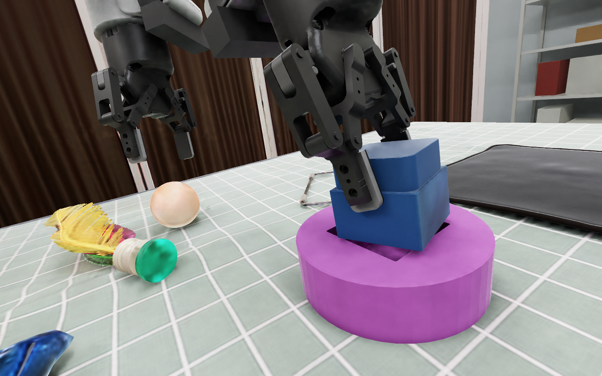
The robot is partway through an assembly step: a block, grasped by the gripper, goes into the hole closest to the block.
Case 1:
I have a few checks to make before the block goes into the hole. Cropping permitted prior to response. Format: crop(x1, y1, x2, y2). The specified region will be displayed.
crop(280, 70, 530, 320)
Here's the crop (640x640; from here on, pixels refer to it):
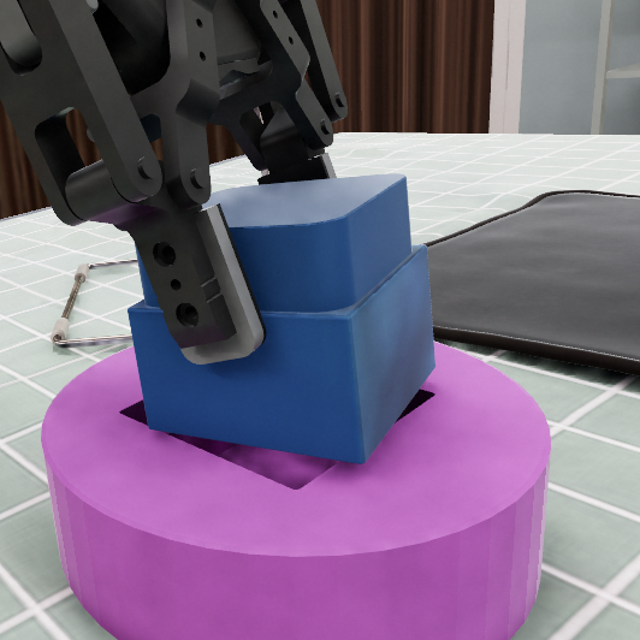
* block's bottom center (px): (292, 397)
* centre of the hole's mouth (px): (271, 403)
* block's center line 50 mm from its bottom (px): (272, 235)
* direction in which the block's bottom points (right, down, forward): [0.20, 0.95, 0.25]
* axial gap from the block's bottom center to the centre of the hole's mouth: 3.3 mm
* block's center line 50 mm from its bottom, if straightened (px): (285, 236)
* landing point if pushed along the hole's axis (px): (292, 407)
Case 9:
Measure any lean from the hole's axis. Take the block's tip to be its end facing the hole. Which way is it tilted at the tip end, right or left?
right
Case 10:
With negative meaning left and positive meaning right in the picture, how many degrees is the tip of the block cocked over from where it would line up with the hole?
4°
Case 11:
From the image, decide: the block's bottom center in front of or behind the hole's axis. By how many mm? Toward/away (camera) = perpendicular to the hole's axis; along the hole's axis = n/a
in front, 2.9 mm
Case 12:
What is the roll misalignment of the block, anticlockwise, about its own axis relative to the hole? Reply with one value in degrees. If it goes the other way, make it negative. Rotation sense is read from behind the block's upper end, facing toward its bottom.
13
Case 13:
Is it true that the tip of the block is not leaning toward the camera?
No
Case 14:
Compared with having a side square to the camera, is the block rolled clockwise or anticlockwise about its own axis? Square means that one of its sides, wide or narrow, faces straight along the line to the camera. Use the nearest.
clockwise
